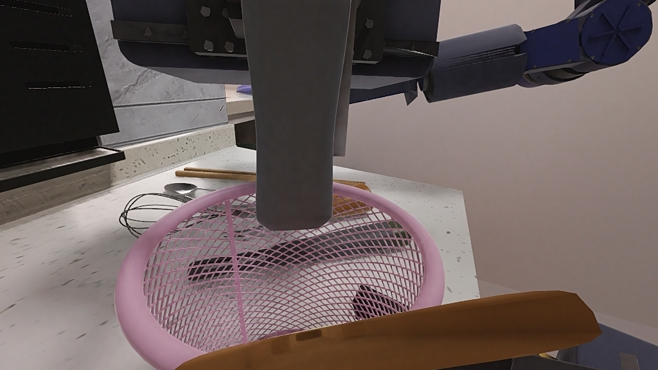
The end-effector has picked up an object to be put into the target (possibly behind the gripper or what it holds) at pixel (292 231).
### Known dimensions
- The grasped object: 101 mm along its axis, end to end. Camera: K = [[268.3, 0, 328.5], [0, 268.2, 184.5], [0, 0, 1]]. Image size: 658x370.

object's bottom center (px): (294, 224)
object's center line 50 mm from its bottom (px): (296, 35)
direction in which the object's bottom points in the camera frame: [-0.06, 0.93, 0.35]
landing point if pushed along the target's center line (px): (294, 230)
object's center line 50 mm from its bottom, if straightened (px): (294, 34)

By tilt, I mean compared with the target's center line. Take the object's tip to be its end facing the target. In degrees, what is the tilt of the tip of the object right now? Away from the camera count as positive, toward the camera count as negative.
-3°

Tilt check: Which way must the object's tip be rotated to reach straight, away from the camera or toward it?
The tip must be rotated 3° away from the camera.

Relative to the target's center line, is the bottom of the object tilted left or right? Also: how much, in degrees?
left, 1°
